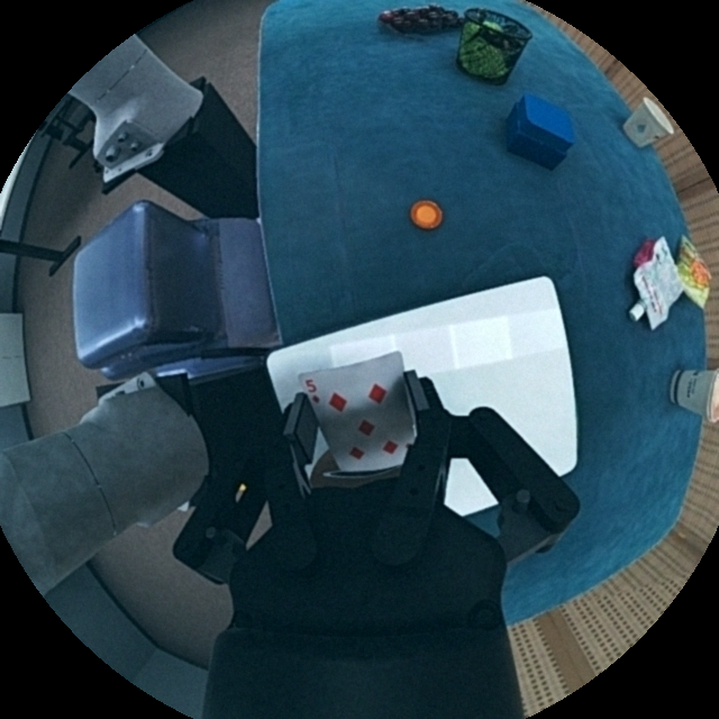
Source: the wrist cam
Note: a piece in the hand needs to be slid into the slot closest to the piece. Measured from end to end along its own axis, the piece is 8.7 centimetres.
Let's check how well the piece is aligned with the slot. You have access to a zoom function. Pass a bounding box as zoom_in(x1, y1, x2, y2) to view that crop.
zoom_in(300, 350, 500, 550)
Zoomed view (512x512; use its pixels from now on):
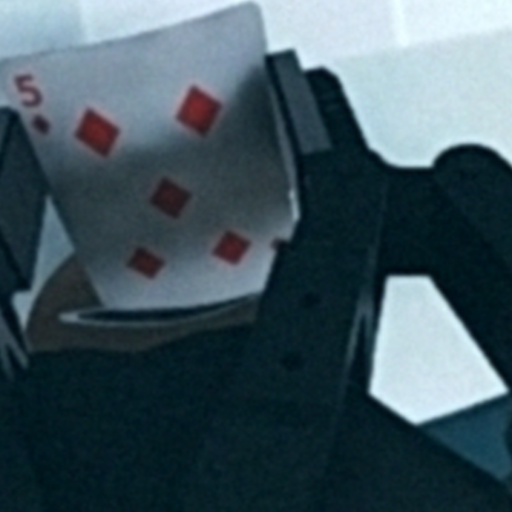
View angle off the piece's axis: 37 degrees
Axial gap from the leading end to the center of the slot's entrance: 8 mm
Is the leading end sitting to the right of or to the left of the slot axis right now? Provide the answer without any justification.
Right
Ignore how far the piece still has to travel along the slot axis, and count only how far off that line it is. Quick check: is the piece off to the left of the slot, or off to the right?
It's off to the right.
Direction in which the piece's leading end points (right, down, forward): [0.22, 0.84, 0.49]
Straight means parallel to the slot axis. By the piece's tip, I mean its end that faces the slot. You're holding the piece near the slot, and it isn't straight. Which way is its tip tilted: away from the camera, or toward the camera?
away
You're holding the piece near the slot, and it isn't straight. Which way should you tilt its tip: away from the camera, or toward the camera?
toward
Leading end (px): (203, 300)
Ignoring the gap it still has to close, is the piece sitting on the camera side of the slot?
Yes
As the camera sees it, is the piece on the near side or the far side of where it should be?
the near side
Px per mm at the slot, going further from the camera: 2.6
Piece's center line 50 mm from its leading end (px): (164, 171)
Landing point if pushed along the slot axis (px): (208, 317)
